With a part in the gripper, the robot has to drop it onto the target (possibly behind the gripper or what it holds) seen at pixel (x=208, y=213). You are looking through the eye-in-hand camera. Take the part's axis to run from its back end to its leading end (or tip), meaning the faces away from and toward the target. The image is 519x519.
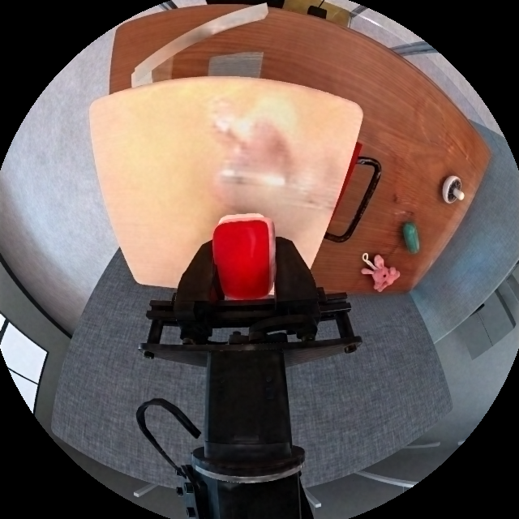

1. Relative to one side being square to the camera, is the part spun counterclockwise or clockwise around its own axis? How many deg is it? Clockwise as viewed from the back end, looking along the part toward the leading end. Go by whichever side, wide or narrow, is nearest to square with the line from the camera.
Counterclockwise, 6°

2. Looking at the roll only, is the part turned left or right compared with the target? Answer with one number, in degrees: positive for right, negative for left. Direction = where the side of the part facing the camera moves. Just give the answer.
-9

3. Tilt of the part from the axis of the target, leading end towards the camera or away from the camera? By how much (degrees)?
Away, 5°

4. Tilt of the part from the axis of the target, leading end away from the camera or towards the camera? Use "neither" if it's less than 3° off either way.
Away

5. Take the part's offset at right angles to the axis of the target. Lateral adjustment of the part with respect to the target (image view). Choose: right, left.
Left

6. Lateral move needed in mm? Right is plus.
-25.7 mm

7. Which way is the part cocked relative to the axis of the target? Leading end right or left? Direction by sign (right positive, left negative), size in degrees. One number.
+1

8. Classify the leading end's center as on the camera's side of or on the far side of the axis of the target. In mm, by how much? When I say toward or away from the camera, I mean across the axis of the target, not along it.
Far side, 16.2 mm

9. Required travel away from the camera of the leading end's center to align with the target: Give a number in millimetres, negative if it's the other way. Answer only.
-16.2
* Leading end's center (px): (245,246)
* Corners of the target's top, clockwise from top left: (87,102), (366,107), (298,295), (136,284)
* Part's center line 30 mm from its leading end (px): (244,280)
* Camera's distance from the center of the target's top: 11.6 cm
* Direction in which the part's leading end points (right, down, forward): [-0.04, -0.62, 0.78]
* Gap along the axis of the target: 6.3 mm
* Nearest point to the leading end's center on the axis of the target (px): (206,218)
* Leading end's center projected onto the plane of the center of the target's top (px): (245,240)
